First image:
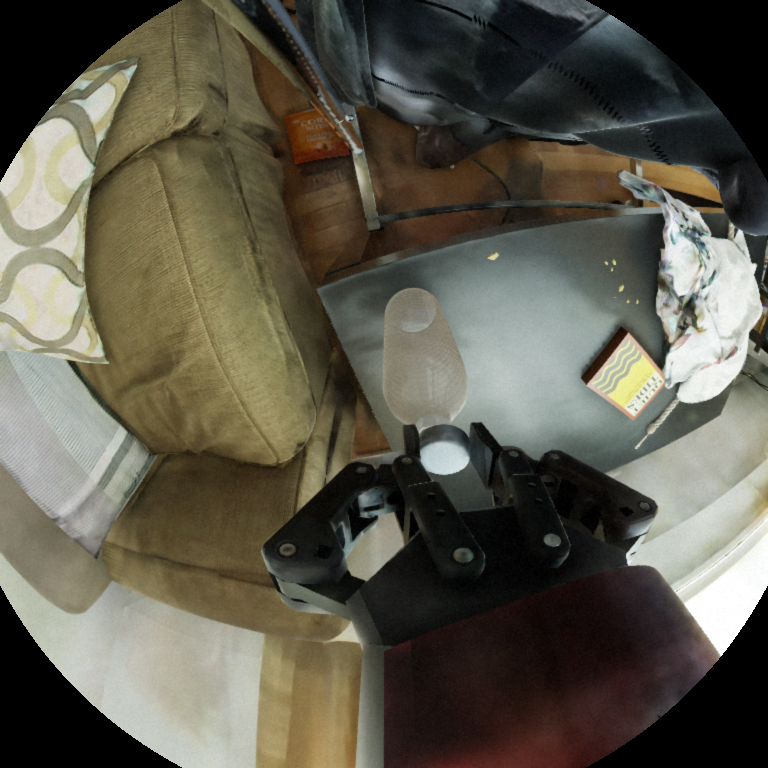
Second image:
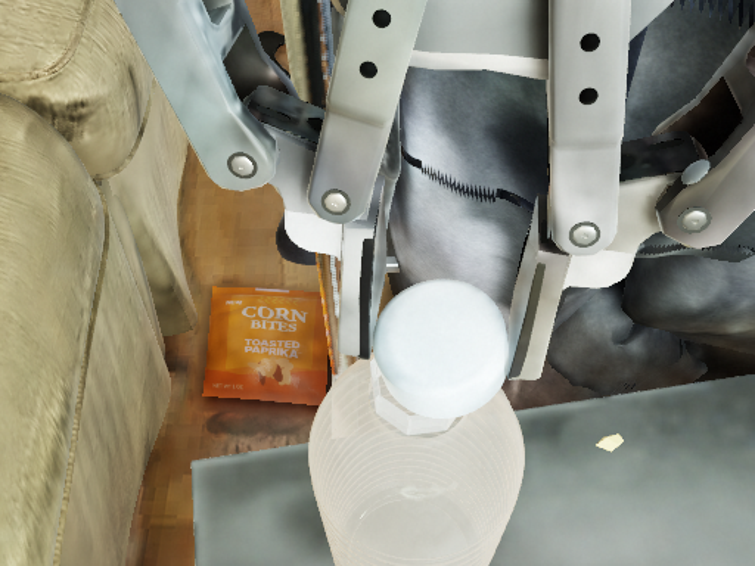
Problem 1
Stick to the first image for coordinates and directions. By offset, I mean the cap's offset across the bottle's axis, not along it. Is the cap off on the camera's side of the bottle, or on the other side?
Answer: the camera's side

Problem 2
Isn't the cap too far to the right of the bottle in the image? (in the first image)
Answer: Yes

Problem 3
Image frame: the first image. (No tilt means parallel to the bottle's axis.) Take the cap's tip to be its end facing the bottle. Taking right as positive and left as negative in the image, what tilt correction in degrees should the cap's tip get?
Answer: -11°
